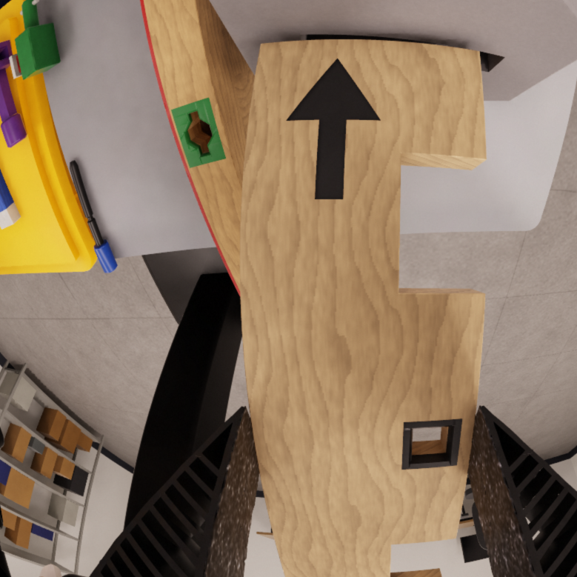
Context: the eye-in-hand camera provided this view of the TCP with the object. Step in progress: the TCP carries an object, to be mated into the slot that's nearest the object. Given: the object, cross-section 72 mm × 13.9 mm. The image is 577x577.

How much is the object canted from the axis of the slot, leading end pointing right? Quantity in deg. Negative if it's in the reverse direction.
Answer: -0.7
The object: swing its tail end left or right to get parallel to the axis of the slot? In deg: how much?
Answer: Left, 0.7°
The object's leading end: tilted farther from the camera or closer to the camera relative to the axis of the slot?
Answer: Farther
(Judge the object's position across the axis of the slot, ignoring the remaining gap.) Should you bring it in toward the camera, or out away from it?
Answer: Out away from it
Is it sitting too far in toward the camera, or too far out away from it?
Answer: Too far in toward the camera
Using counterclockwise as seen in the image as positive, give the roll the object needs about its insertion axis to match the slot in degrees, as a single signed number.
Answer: -3.4
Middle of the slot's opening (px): (403, 49)
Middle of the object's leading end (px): (370, 50)
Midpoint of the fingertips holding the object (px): (362, 411)
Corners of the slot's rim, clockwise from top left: (299, 34), (505, 57), (488, 72), (303, 54)
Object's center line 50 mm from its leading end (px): (364, 190)
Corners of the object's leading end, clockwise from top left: (260, 43), (479, 50), (467, 69), (270, 63)
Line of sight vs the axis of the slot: 60.8°
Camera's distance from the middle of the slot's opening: 13.1 cm
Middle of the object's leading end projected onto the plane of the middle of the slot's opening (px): (370, 37)
